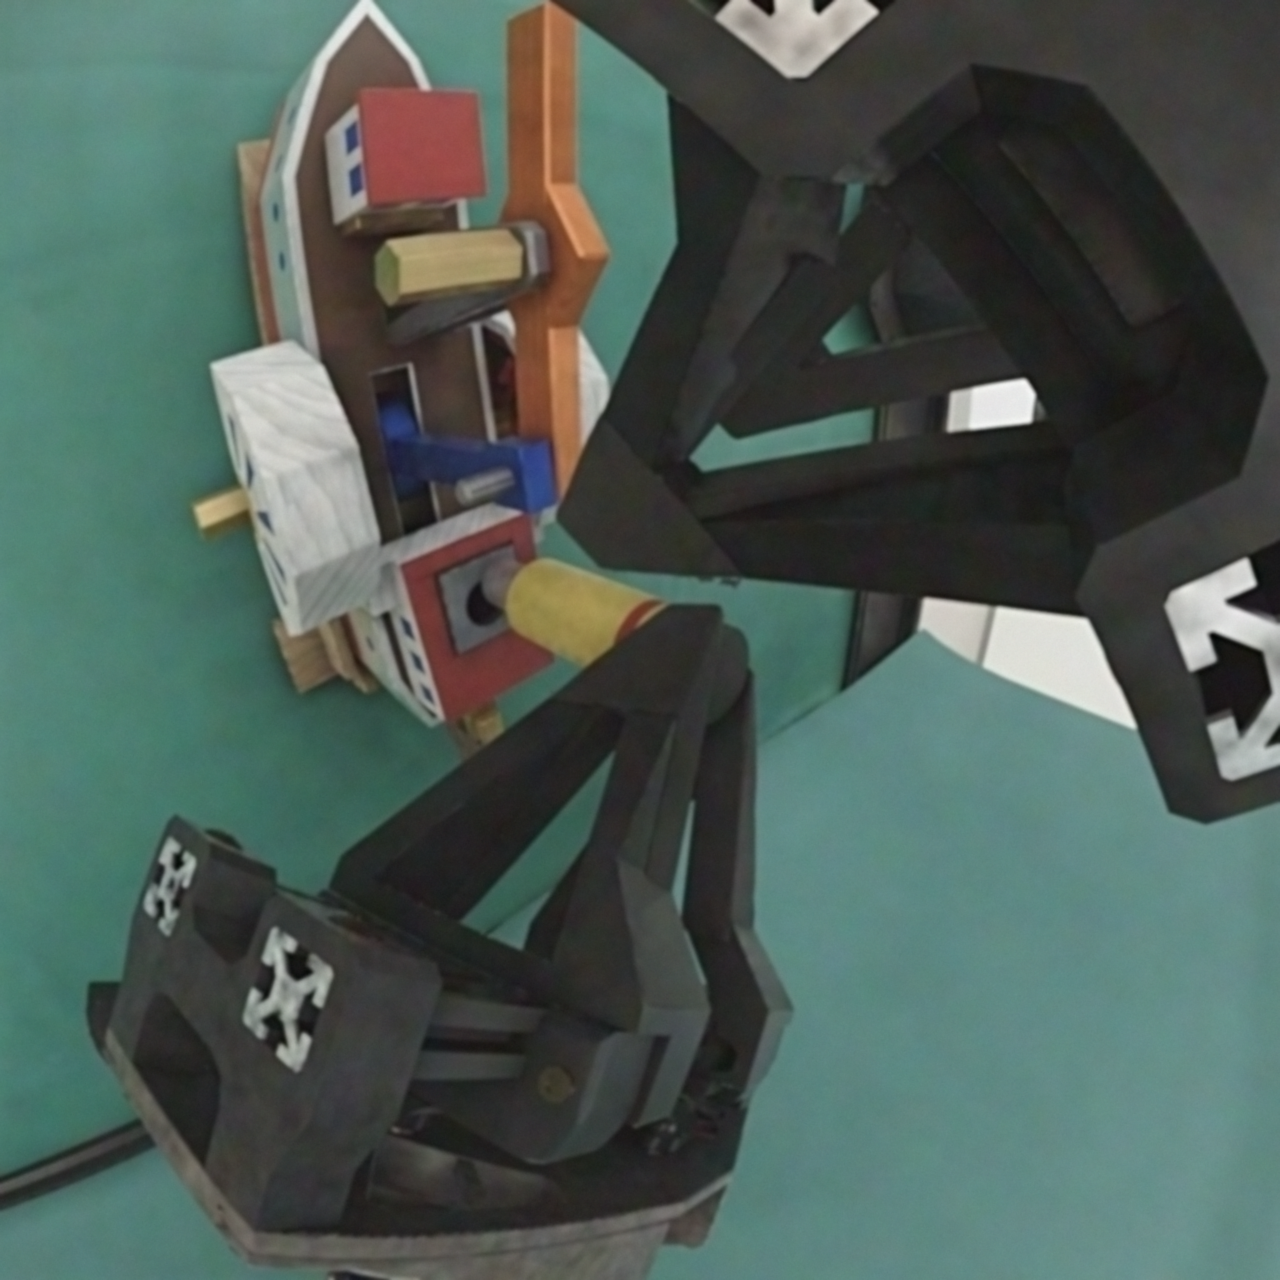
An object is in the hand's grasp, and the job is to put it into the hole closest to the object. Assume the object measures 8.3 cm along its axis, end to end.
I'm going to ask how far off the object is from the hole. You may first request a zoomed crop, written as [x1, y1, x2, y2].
[440, 480, 630, 670]
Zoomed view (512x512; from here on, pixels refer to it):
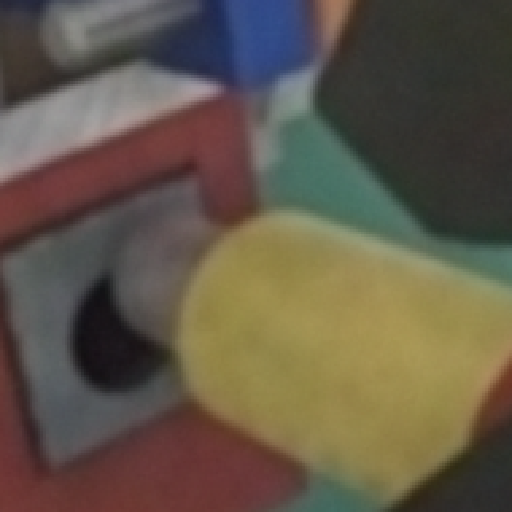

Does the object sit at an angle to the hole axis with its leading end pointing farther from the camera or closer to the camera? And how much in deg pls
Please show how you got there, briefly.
If it were straight, the object would be seen about 37° from end-on
It's seen about 36° from end-on
Its tail end leans 37 - 36 = 1° closer to the camera, so its leading end points farther from the camera
Answer: 1 degree farther

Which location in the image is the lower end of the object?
(156, 269)

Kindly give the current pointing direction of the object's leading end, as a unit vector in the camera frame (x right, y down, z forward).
[-0.70, -0.30, 0.65]

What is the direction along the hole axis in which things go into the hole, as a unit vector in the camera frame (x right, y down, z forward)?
[-0.71, -0.31, 0.63]

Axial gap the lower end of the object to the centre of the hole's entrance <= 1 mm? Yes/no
Yes

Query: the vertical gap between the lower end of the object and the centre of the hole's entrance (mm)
0.8

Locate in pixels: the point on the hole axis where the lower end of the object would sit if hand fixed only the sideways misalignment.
(129, 332)

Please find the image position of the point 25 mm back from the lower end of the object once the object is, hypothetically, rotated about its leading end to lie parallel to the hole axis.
(296, 330)

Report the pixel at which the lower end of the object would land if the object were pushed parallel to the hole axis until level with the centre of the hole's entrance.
(152, 268)

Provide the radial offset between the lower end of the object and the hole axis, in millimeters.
7.4
